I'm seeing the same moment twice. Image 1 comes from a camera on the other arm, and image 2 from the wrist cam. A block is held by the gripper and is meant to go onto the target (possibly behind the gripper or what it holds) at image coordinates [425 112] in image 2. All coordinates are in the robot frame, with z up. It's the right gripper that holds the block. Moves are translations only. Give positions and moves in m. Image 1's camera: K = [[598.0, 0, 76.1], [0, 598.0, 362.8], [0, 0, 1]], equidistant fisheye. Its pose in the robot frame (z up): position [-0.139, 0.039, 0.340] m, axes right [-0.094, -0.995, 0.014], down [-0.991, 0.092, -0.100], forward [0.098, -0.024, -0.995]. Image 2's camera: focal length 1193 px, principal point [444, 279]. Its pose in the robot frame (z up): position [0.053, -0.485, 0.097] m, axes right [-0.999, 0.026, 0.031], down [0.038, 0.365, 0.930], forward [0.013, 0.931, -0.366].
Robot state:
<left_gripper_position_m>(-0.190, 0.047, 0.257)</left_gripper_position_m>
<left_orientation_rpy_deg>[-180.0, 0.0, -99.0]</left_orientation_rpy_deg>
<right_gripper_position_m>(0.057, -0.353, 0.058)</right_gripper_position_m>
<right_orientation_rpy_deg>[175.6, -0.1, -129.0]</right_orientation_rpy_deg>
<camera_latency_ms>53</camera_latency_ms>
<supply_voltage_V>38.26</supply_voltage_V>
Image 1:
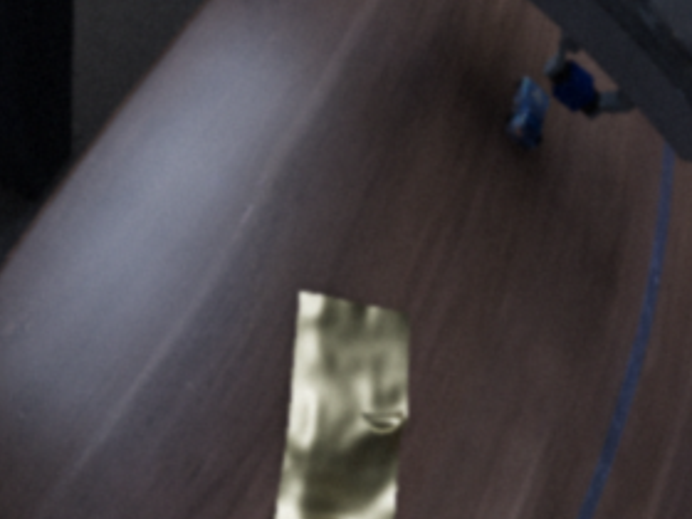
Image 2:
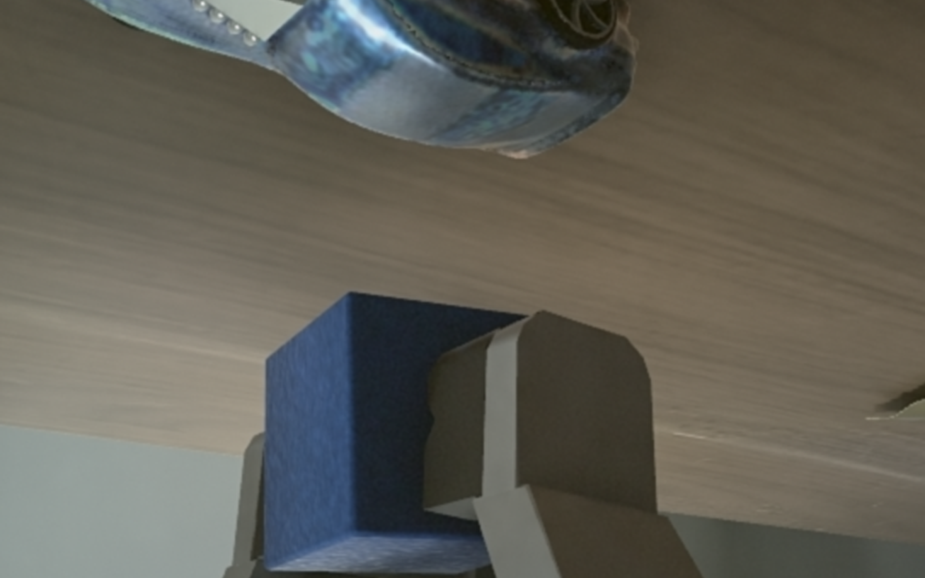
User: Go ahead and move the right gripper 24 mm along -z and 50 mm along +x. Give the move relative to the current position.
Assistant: (0.050, 0.000, -0.024)
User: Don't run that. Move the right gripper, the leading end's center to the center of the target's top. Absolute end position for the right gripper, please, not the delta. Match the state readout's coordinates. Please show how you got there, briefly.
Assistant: Now at (0.057, -0.353, 0.058)
Move by (-0.003, 0.005, -0.032)
x: 0.057 - 0.003 = 0.054
y: -0.353 + 0.005 = -0.348
z: 0.058 - 0.032 = 0.026
Answer: (0.054, -0.348, 0.026)
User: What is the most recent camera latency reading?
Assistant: 53 ms
